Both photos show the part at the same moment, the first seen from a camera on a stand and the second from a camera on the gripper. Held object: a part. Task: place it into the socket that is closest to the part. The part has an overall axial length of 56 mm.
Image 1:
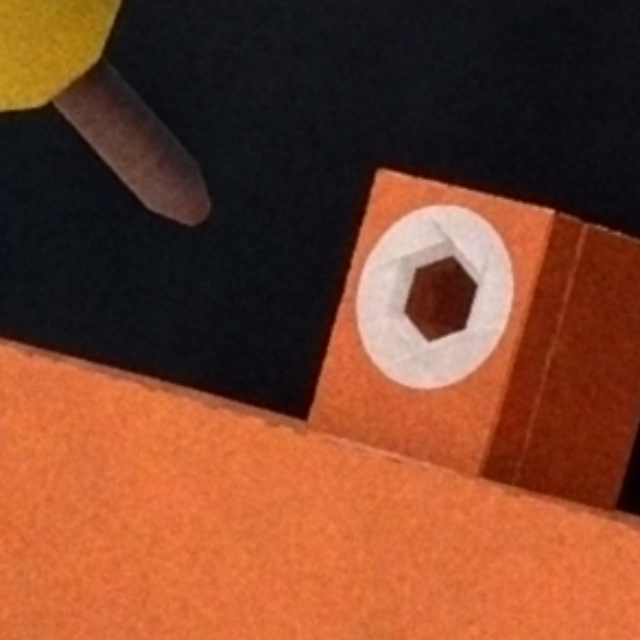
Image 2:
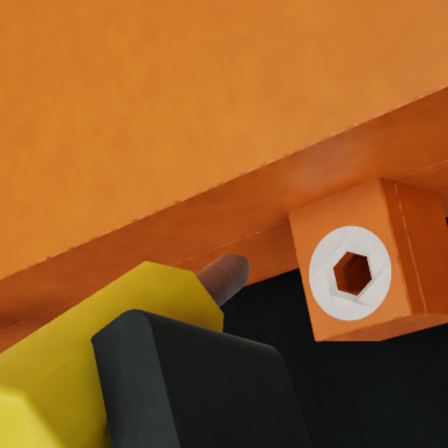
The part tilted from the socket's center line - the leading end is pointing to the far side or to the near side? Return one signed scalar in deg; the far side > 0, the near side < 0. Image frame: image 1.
-8
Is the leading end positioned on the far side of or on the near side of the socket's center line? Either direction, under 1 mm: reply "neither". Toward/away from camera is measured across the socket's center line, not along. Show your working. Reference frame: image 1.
Image 1: leading end at (198, 214), socket at (434, 296)
Image 2: leading end at (242, 263), socket at (348, 273)
Let g be the gap along the axis, d the offset away from image 1's camera, and s the offset downward in image 1
s ≈ -0.6 mm
In image 1 it looks 18.9 mm out along the axis: 0.57 g + 0.82 d = 18.9
In image 2 it looks 14.1 mm out along the axis: 0.51 g - 0.81 d + 0.27 s = 14.1
Solving: g = 30.7 mm, d = 1.7 mm
Answer: Far side
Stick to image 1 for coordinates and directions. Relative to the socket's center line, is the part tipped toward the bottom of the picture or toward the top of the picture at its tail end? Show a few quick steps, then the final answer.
Leading end at (198, 214)
20 mm back along its center line: (58, 57)
If it were straight, that would be at (38, 164)
The difference has a component of 109.0 px toward the top of the picture
At about 13.78 px/mm, that's 109.0 / 13.78 = 7.9 mm
Its tail end leans asin(7.9 / 20) = 23° that way, so its leading end points toward the bottom of the picture
Answer: Up
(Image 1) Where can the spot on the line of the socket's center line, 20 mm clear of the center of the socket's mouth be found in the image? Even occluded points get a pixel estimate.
(293, 252)
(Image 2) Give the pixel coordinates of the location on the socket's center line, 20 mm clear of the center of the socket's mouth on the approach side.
(276, 266)
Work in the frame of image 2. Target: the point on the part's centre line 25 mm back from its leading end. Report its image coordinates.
(157, 330)
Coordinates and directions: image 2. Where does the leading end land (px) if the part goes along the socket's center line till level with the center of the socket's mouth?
(359, 274)
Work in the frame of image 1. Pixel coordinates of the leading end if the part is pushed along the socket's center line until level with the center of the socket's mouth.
(419, 283)
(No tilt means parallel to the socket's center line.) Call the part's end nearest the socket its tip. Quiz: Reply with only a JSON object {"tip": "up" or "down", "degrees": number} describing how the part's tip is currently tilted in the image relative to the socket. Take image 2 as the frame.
{"tip": "up", "degrees": 19}
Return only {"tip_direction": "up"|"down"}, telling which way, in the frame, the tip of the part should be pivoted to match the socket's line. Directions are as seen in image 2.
{"tip_direction": "down"}
